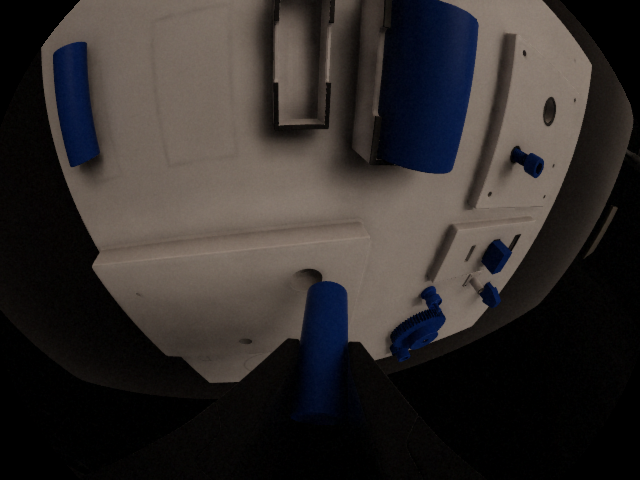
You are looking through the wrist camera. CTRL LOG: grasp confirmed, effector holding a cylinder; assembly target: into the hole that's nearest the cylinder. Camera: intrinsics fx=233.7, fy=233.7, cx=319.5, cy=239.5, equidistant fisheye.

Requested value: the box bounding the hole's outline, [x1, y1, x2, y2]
[289, 269, 322, 291]
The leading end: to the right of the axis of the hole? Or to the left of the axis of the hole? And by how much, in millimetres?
7.7 mm right
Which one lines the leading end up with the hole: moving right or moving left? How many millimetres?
7.7 mm left
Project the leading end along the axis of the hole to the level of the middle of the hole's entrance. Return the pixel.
(316, 257)
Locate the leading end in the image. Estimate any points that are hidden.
(327, 294)
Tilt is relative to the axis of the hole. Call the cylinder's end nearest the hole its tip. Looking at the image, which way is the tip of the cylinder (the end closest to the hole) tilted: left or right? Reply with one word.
right
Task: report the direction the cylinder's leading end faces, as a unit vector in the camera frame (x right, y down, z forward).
[0.07, -0.56, 0.82]
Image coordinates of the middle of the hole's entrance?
(306, 280)
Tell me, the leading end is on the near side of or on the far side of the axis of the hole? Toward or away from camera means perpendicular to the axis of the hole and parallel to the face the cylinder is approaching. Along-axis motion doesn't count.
near side
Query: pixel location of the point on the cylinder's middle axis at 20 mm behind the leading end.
(324, 336)
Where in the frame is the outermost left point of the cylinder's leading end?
(307, 295)
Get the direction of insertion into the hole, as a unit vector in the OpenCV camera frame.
[-0.21, -0.62, 0.76]
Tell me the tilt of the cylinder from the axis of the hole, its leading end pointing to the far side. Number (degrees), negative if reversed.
+7
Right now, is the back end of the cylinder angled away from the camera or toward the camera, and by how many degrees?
Toward the camera, 7 degrees
